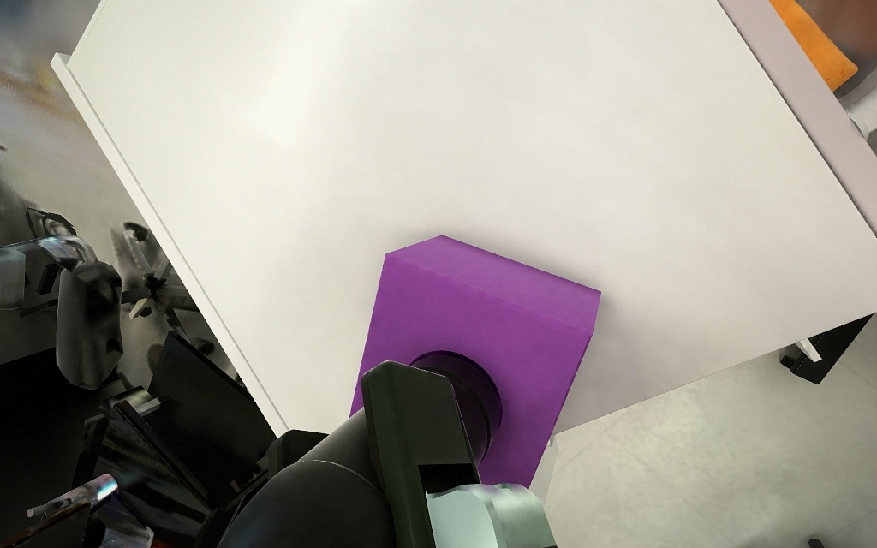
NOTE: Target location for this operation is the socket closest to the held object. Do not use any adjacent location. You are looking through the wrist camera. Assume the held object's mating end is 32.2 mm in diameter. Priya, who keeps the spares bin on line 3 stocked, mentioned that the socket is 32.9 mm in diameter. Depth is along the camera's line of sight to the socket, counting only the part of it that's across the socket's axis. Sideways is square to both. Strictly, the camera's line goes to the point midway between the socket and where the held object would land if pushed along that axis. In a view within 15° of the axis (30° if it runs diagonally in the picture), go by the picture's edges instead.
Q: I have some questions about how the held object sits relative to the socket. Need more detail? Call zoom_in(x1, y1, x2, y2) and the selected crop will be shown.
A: zoom_in(240, 218, 570, 548)
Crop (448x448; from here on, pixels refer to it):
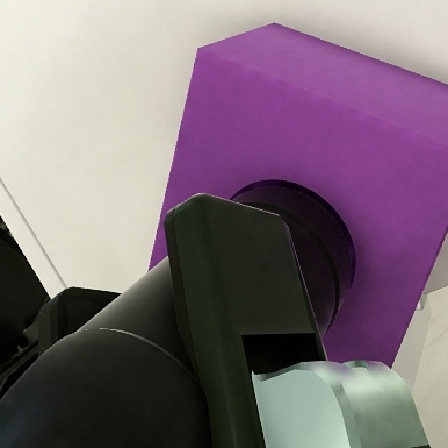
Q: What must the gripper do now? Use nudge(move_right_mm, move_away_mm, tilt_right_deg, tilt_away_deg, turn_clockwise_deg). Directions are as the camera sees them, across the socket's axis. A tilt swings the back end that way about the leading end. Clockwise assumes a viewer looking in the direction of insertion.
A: nudge(-0.3, -0.1, 1, 3, 0)
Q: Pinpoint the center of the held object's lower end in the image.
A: (282, 253)
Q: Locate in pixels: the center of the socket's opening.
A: (283, 250)
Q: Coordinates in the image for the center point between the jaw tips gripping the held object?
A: (165, 256)
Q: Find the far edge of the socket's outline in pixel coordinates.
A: (247, 297)
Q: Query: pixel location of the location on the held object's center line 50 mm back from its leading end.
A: (158, 407)
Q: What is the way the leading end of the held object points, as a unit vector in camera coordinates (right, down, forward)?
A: [0.37, -0.15, 0.92]
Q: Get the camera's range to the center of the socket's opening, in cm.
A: 13.5 cm
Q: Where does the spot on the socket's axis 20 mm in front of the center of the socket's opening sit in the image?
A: (245, 300)
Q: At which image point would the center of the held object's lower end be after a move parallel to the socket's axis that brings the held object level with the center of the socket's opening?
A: (284, 251)
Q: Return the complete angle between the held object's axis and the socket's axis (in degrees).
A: 3°
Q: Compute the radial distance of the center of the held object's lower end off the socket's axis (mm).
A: 0.3 mm
